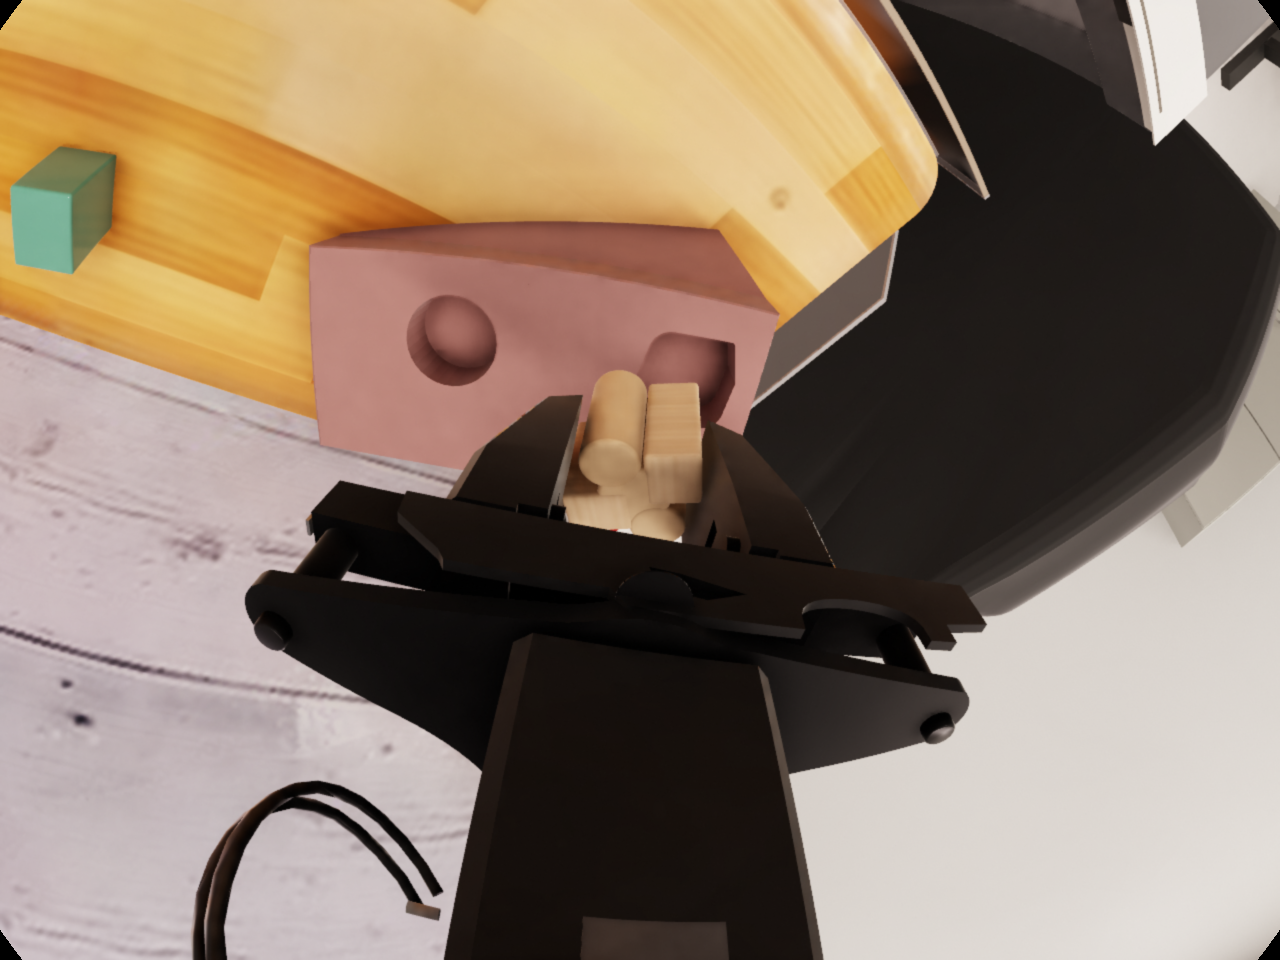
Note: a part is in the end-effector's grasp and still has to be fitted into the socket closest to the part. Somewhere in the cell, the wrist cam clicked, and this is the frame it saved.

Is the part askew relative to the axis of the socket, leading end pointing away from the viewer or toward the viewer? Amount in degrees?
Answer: toward, 10°
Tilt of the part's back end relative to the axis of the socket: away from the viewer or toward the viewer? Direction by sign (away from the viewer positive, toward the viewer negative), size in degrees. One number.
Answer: 10
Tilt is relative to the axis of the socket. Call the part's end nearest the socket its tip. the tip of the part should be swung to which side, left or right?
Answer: left
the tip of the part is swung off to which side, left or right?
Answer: right
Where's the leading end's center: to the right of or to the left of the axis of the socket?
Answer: left
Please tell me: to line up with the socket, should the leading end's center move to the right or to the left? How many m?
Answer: right, 0.0128 m
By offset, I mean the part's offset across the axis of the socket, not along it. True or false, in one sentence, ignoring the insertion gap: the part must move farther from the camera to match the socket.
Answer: True, it must move farther from the camera.
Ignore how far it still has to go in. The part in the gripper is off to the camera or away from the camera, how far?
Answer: To the camera, 3.7 mm.
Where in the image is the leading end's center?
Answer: [639, 420]
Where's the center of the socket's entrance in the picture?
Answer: [685, 380]
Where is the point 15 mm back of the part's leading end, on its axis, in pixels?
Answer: [635, 461]
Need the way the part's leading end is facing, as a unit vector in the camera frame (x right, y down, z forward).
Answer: [0.06, -0.67, 0.74]
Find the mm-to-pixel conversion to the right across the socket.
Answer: 3.4
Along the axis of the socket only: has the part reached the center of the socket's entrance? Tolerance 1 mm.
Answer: no
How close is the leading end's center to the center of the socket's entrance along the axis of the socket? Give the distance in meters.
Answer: 0.0312 m
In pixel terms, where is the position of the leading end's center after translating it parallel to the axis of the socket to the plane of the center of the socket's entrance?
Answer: [639, 372]
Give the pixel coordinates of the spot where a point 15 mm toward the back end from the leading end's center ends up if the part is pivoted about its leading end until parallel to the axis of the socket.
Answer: [638, 451]
